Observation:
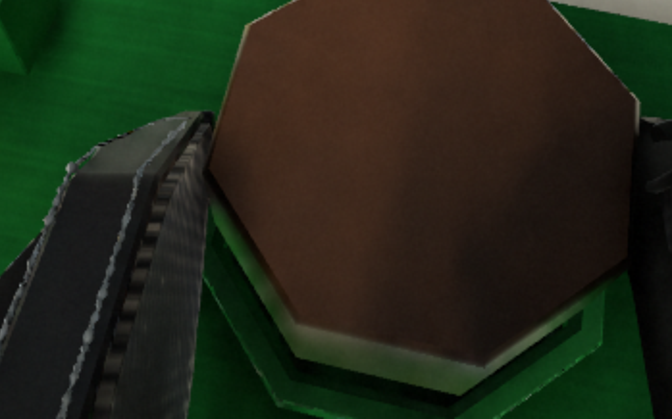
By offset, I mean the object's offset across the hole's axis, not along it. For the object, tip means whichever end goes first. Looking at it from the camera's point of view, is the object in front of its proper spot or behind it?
front
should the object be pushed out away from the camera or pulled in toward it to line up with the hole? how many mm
pushed out away from the camera, 2.1 mm
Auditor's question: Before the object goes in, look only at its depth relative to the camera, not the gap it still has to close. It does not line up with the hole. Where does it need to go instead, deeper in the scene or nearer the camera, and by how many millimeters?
Deeper in the scene, 2.1 mm
